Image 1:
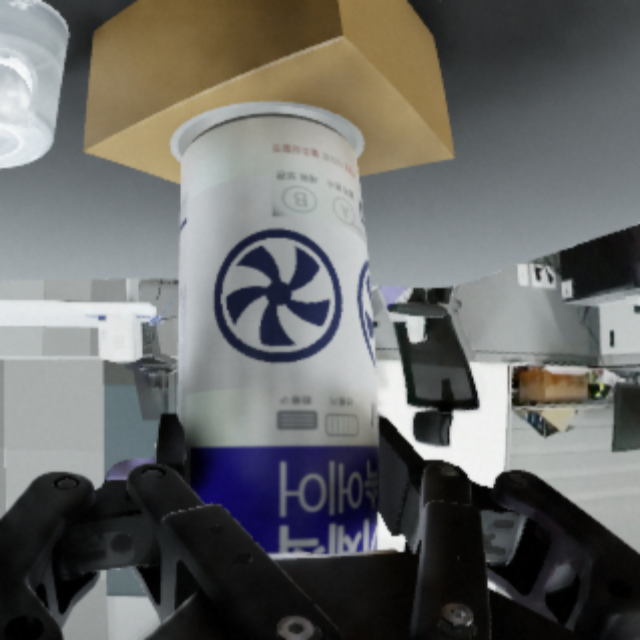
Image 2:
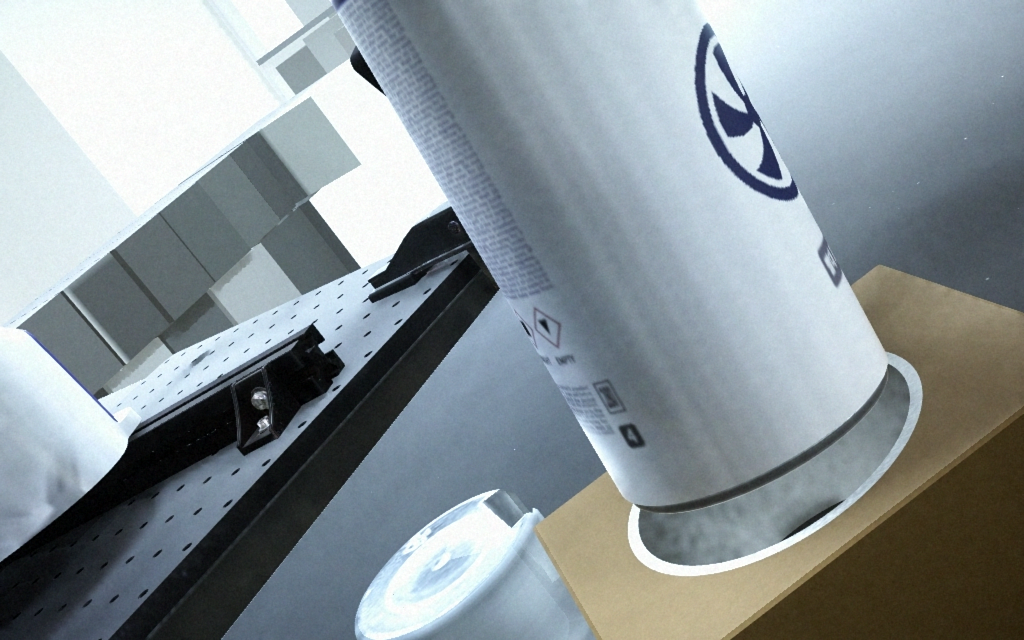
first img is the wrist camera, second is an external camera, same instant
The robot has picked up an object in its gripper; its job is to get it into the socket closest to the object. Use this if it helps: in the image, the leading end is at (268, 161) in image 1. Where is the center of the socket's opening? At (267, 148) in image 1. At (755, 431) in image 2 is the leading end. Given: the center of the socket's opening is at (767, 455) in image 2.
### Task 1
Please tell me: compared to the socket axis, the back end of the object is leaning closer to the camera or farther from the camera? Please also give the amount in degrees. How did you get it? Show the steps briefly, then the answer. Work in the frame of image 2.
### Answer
If it were straight, the object would be seen about 64° from end-on
It's seen about 71° from end-on
Its back end leans 71 - 64 = 7° farther from the camera, so its leading end points closer to the camera
Answer: Farther, 7°

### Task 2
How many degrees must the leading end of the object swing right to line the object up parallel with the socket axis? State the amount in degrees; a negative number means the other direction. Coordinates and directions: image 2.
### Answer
5

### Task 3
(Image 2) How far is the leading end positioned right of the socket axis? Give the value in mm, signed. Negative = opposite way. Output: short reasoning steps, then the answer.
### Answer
Leading end at (755, 431), socket at (767, 455)
Gap along the axis ≈ 5.6 mm
Pushed straight in, it lands at (769, 451)
Its miss has a component of 3.8 px right
Scale that way ≈ 4.9 px/mm
Offset = 3.8 / 4.9 = 0.8 mm
Answer: 0.8

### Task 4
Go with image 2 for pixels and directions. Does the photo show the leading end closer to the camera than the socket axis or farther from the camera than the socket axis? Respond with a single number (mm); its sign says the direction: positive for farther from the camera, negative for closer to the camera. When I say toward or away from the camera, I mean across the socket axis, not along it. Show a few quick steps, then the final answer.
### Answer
Image 2: leading end at (755, 431), socket at (767, 455)
Image 1: leading end at (268, 161), socket at (267, 148)
Let g be the gap along the axis, d the offset away from image 2's camera, and s the offset to the right in image 2
s ≈ 0.8 mm
In image 2 it looks 5.3 mm out along the axis: 0.89 g + 0.46 d = 5.3
In image 1 it looks 4.6 mm out along the axis: 0.91 g - 0.38 d - 0.19 s = 4.6
Solving: g = 5.5 mm, d = 0.8 mm
Answer: 0.8
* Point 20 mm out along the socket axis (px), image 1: (268, 200)
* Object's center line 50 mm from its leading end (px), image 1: (274, 296)
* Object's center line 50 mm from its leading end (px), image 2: (636, 220)
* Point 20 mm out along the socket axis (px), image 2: (716, 381)
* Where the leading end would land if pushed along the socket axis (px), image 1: (268, 147)

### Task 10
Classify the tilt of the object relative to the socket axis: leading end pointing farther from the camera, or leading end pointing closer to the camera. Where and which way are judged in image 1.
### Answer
Farther
